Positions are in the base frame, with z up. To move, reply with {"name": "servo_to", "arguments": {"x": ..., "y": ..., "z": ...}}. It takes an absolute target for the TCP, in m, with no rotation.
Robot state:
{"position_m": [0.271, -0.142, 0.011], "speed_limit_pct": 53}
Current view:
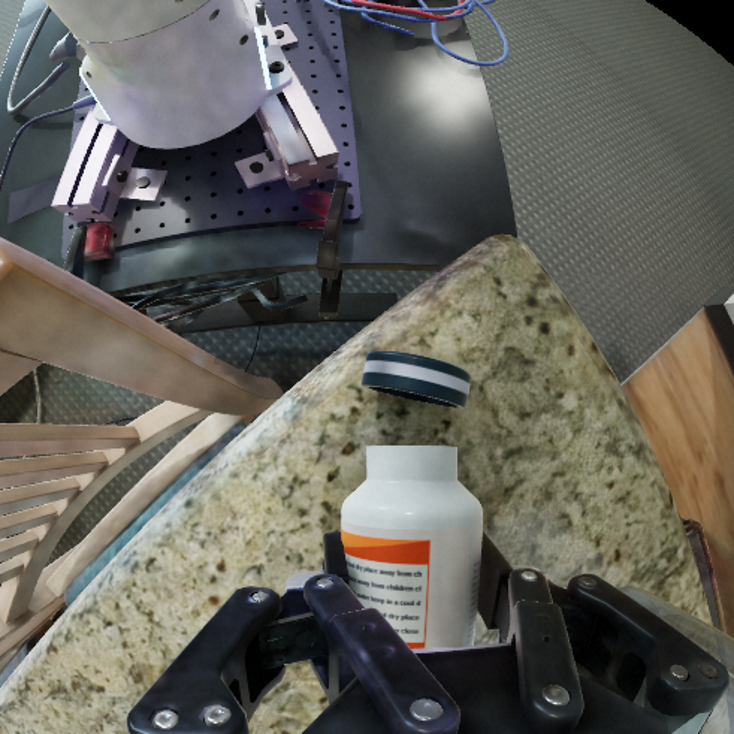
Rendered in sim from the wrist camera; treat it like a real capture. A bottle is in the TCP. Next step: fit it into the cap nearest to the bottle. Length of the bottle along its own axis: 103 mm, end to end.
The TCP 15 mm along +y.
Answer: {"name": "servo_to", "arguments": {"x": 0.271, "y": -0.127, "z": 0.011}}
